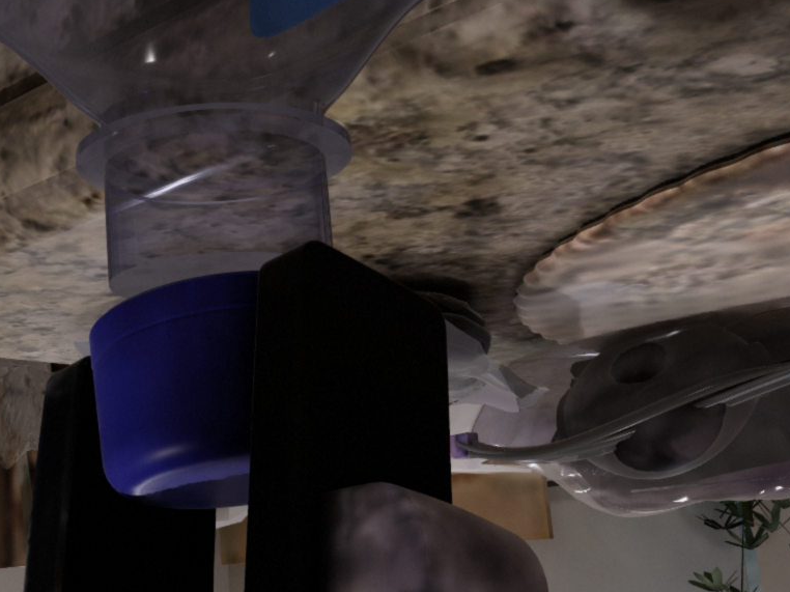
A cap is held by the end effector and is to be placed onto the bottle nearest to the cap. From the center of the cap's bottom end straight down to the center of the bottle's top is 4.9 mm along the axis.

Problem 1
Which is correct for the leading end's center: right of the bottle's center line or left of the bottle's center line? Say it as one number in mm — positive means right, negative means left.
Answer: 0.2
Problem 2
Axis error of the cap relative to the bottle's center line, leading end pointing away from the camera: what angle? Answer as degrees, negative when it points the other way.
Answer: 8
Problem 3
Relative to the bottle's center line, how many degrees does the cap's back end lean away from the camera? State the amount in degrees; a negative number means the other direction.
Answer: -8
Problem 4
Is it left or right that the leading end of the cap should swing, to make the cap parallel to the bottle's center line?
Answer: right
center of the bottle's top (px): (222, 281)
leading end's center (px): (226, 322)
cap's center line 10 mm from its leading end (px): (237, 407)
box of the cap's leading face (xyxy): [89, 267, 361, 368]
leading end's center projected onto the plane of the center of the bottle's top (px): (224, 280)
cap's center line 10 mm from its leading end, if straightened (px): (231, 410)
